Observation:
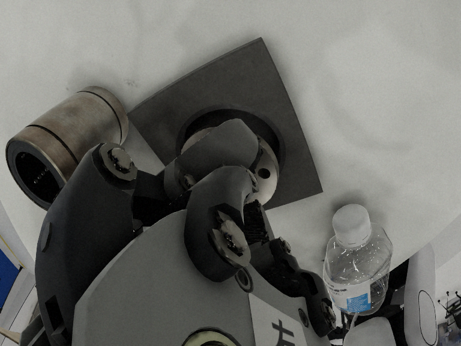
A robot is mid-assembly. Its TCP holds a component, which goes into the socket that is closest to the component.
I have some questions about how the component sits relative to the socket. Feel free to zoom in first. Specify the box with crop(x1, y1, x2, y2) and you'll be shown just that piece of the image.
crop(110, 40, 320, 250)
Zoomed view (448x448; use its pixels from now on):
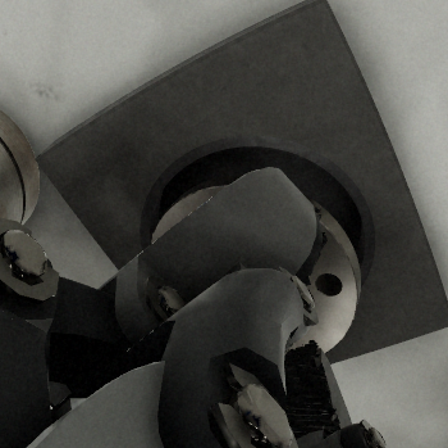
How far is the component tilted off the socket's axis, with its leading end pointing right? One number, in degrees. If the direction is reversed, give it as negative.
12
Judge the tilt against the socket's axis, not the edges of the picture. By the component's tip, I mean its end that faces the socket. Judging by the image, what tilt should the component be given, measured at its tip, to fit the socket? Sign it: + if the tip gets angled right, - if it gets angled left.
-12°
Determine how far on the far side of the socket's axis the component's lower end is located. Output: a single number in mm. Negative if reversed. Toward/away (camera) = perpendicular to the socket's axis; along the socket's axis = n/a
0.6
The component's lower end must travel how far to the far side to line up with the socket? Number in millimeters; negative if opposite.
-0.6
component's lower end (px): [254, 273]
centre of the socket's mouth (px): [255, 248]
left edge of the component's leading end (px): [158, 246]
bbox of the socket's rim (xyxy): [150, 146, 364, 328]
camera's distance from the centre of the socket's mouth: 13.9 cm
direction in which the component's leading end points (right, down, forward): [0.29, -0.58, 0.76]
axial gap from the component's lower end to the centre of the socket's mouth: 10.8 mm
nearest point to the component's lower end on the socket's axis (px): [252, 271]
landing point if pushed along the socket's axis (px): [258, 250]
